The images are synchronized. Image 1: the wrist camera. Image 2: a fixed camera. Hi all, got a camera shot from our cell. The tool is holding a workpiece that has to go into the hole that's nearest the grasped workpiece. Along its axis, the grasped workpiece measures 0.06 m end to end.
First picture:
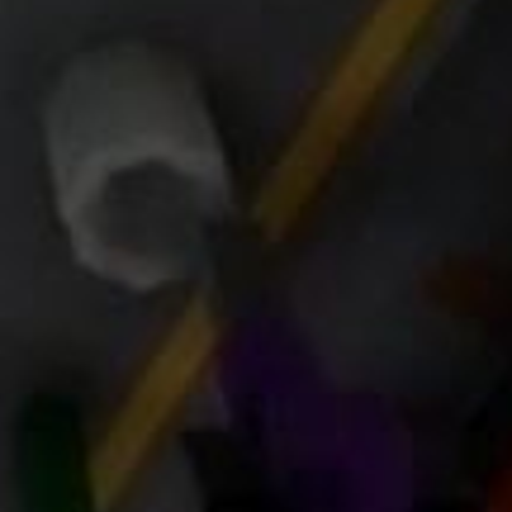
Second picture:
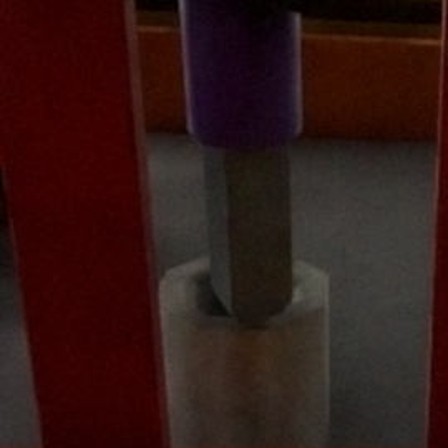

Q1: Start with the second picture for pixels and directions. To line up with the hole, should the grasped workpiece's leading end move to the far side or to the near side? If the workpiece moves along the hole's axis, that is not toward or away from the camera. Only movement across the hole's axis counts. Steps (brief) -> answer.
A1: The second picture: leading end at (252, 310), hole at (243, 287)
The first picture: leading end at (225, 234), hole at (150, 212)
Let g be the gap along the axis, d the offset away from the second picture's camera, and s the offset to the right in the second picture
s ≈ 1.1 mm
In the second picture it looks -3.1 mm out along the axis: 0.88 g + 0.48 d = -3.1
In the first picture it looks 8.7 mm across the axis (right is positive): -0.84 d + 0.55 s = 8.7
Solving: g = 1.7 mm, d = -9.6 mm
Answer: far side
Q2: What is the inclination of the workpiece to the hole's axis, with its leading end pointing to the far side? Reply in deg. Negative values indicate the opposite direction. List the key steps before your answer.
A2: If it were straight, the workpiece would be seen about 60° from end-on
It's seen about 61° from end-on
Its rear end leans 61 - 60 = 1° to the far side, so its leading end points to the near side
Answer: -1
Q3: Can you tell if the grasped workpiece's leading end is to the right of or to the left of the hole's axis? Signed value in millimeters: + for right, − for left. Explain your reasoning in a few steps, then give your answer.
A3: Leading end at (252, 310), hole at (243, 287)
Gap along the axis ≈ 1.8 mm
Pushed straight in, it lands at (253, 322)
Its miss has a component of 8.5 px right
Scale that way ≈ 7.85 px/mm
Offset = 8.5 / 7.85 = 1.1 mm
Answer: +1.1
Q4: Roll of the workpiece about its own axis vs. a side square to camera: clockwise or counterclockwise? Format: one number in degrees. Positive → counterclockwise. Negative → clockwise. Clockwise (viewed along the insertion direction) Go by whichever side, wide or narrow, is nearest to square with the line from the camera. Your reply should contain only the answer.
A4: +20
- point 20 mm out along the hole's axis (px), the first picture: (175, 312)
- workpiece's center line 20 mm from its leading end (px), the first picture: (257, 337)
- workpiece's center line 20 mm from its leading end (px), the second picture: (246, 164)
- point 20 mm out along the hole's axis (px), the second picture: (237, 148)
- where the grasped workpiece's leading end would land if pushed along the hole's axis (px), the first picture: (222, 226)
